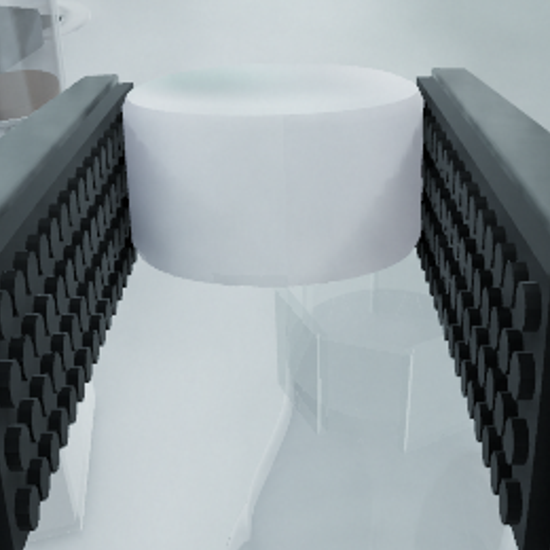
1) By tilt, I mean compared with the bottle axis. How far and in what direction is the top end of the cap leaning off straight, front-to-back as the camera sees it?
16.0° away from the camera

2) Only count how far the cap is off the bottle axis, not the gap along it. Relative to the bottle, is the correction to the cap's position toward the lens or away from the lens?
Away from the lens

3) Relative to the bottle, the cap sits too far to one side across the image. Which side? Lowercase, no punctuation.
left
